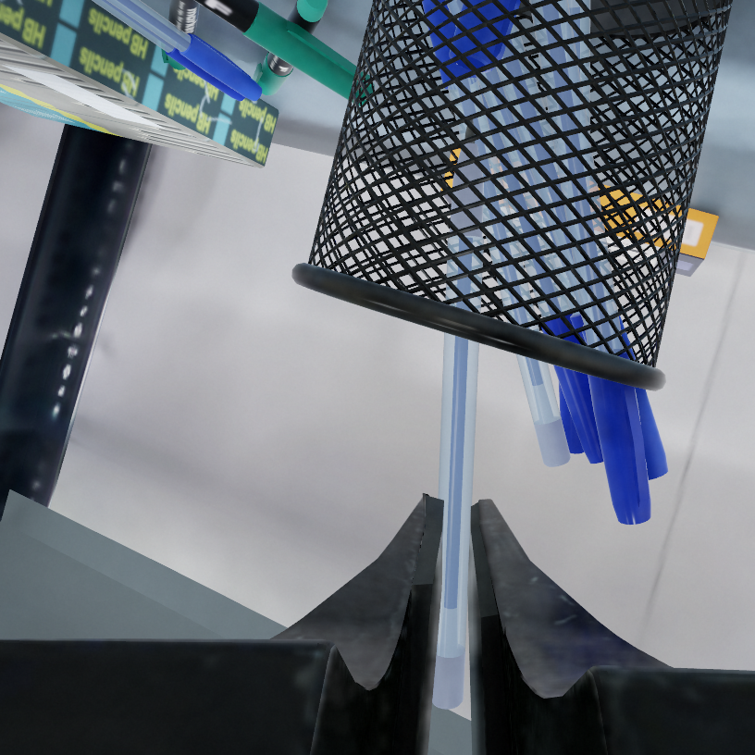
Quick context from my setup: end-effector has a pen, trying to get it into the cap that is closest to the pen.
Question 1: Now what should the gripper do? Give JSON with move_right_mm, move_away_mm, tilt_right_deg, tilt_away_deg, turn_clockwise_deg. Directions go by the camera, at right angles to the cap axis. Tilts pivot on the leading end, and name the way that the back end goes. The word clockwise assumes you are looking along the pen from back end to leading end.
{"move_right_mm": -3.1, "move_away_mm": 3.3, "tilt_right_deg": -14, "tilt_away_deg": 2, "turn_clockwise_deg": 0}
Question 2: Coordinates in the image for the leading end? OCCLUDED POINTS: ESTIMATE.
[471, 115]
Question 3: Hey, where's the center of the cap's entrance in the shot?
[470, 63]
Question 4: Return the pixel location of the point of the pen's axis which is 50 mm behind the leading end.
[460, 357]
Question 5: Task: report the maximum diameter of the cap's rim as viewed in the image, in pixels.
36 px
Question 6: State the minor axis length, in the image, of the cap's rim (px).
13 px
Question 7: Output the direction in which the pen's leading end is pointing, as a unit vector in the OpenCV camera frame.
[0.04, -0.99, -0.09]
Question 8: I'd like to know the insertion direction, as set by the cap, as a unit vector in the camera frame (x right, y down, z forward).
[0.29, -0.95, -0.09]
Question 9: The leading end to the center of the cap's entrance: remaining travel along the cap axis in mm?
11 mm
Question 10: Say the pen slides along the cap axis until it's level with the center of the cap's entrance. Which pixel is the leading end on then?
[486, 62]
